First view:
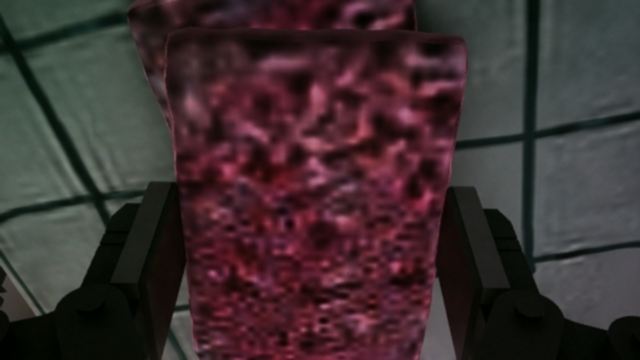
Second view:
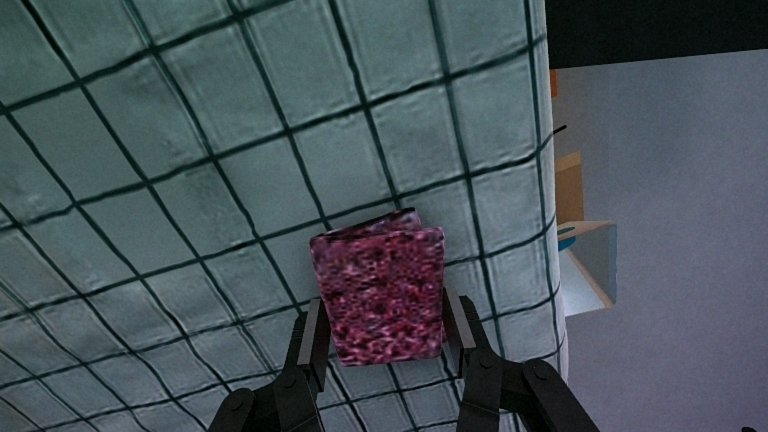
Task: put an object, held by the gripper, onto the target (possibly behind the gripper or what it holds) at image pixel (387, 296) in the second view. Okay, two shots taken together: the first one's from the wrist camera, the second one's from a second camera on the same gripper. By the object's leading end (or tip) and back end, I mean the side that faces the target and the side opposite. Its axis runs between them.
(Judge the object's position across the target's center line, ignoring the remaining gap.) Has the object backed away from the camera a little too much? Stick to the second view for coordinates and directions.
No

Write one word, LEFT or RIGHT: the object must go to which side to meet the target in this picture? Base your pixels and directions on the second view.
RIGHT

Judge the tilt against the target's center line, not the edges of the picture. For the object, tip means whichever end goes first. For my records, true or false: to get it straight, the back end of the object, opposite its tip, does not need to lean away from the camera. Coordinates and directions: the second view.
True

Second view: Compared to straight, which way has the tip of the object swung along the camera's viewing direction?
Toward the camera

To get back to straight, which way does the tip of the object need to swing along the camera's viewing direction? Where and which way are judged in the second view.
Away from the camera

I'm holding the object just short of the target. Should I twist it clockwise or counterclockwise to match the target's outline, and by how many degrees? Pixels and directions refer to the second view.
Counterclockwise, 12 degrees.

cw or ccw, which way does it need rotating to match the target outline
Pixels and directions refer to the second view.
ccw

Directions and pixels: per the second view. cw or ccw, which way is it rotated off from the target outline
cw
